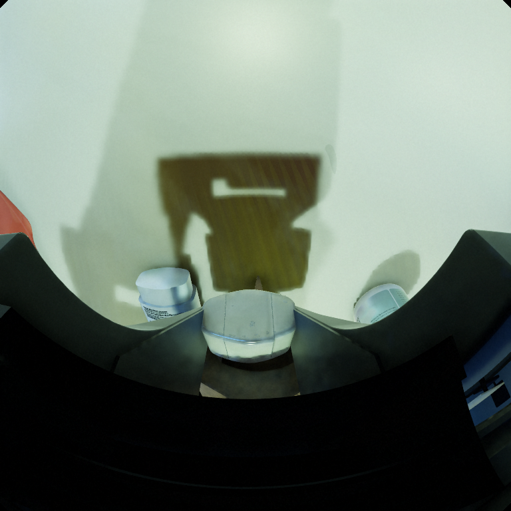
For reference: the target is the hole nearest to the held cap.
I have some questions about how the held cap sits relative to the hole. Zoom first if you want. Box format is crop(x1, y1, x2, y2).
crop(150, 250, 310, 410)
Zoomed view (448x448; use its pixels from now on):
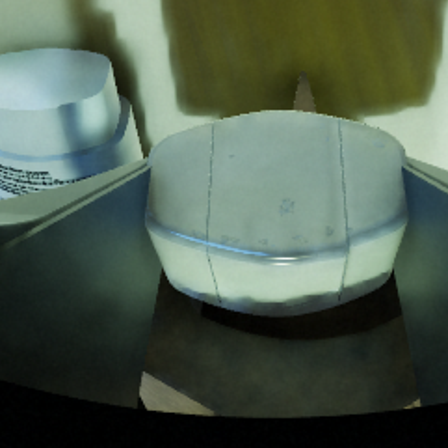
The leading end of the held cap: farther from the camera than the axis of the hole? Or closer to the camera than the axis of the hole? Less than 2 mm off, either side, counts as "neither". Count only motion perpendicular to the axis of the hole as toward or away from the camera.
Farther
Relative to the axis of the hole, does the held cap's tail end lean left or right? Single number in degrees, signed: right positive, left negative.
1
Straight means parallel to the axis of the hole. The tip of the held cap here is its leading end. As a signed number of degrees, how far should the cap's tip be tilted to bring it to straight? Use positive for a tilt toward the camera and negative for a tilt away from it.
+13°
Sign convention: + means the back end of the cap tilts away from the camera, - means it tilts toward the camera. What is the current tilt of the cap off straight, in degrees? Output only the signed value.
-13
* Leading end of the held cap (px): (278, 244)
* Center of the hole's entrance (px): (306, 272)
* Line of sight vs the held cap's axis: 24°
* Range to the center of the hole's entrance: 14.0 cm
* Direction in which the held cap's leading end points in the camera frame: [0.00, 0.69, 0.73]
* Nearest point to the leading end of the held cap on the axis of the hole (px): (306, 258)
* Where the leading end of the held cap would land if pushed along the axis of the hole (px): (279, 259)
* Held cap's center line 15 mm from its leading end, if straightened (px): (275, 195)
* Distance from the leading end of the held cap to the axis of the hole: 6.5 mm
